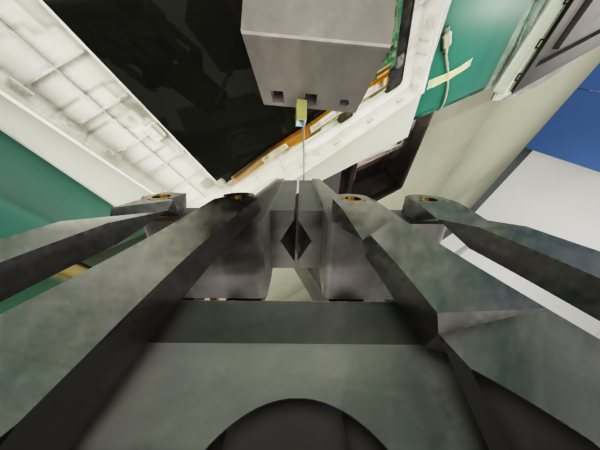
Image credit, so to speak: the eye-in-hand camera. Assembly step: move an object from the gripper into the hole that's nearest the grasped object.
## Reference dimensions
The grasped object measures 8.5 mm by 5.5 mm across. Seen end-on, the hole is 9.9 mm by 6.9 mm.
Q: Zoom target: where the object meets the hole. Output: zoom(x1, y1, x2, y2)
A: zoom(250, 60, 350, 160)
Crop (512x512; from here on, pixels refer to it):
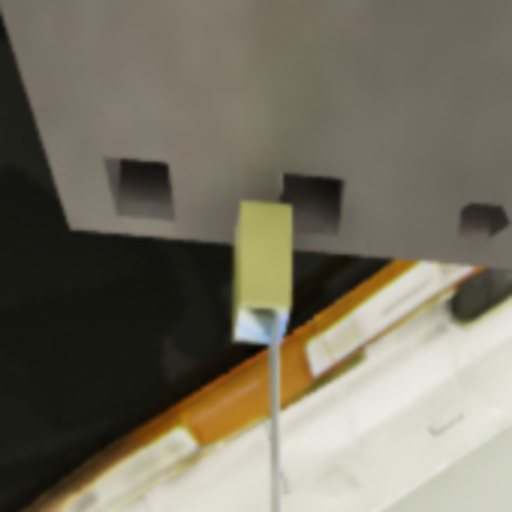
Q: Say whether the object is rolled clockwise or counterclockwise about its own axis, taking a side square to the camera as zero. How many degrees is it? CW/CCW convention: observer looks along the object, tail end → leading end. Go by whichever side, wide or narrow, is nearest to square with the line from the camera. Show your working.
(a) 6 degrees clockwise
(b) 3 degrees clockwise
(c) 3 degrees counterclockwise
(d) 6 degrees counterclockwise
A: Across its leading end, its midline runs from [237, 220] to [286, 224]
Square to the camera, that would run from [237, 221] to [287, 222]
So it's rolled about 6° clockwise
Answer: a
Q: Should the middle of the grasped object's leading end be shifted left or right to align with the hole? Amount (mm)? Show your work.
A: Leading end at [262, 222], hole at [310, 206]
Gap along the axis ≈ 2.3 mm
Pushed straight in, it lands at [264, 201]
Its miss has a component of 46.7 px left
Scale that way ≈ 9.06 px/mm
Offset = 46.7 / 9.06 = 5.2 mm
Answer: right, 5.2 mm
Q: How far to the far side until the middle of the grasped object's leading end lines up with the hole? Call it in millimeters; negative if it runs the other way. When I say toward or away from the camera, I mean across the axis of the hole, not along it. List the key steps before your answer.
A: Leading end at [262, 222], hole at [310, 206]
Gap along the axis ≈ 2.3 mm
Pushed straight in, it lands at [264, 201]
Its miss has a component of 0.1 px to the near side
Scale that way ≈ 5.78 px/mm
Offset = 0.1 / 5.78 = 0.0 mm
Answer: 0.0
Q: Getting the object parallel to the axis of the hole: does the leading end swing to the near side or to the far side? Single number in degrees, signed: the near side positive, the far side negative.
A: -1
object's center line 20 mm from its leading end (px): [260, 406]
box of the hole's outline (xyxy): [278, 173, 345, 236]
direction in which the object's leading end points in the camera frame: [0.01, -1.00, -0.05]
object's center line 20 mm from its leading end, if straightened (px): [246, 404]
